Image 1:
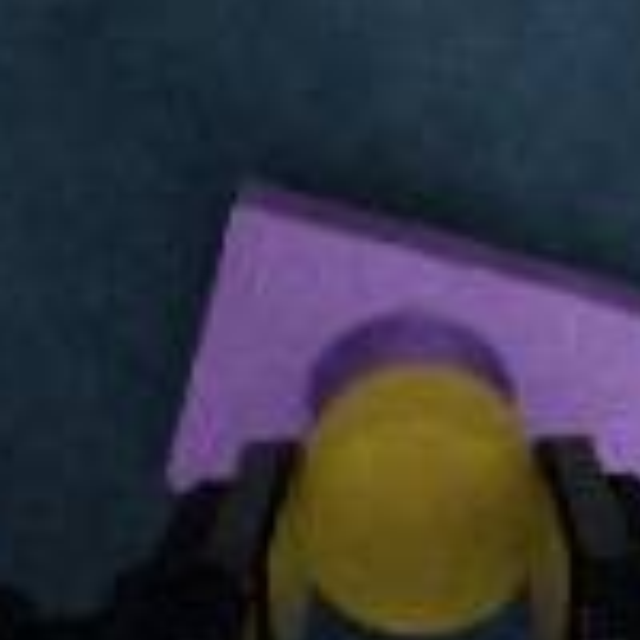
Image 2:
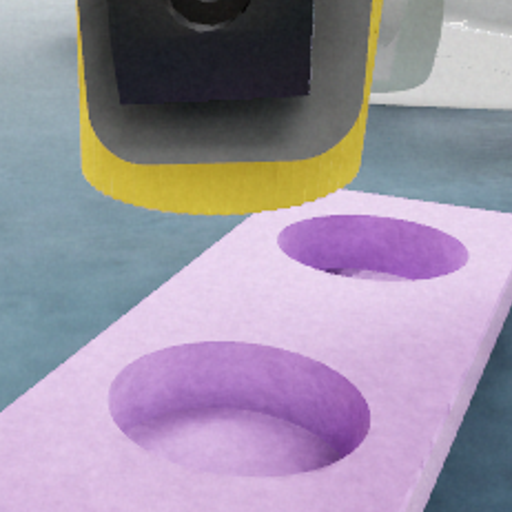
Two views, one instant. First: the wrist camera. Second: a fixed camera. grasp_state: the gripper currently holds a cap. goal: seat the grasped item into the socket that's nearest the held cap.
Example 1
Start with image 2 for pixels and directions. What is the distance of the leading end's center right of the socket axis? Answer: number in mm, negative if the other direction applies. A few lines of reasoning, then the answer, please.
Leading end at [216, 163], socket at [235, 400]
Gap along the axis ≈ 29.7 mm
Pushed straight in, it lands at [198, 395]
Its miss has a component of 37.3 px left
Scale that way ≈ 8.01 px/mm
Offset = 37.3 / 8.01 = 4.7 mm
Final answer: -4.7

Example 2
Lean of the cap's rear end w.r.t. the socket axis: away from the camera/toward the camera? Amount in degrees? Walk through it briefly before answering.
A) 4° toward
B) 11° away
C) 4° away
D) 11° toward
If it were straight, the cap would be seen about 74° from end-on
It's seen about 70° from end-on
Its rear end leans 74 - 70 = 4° toward the camera, so its leading end points away from the camera
Final answer: A
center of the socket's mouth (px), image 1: [408, 410]
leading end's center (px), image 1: [420, 469]
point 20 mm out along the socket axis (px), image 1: [415, 468]
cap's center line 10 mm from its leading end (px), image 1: [419, 503]
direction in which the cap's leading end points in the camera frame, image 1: [0.01, -0.37, 0.93]
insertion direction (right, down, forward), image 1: [-0.06, -0.39, 0.92]
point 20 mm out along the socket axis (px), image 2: [251, 250]
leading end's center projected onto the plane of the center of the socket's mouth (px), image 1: [409, 382]
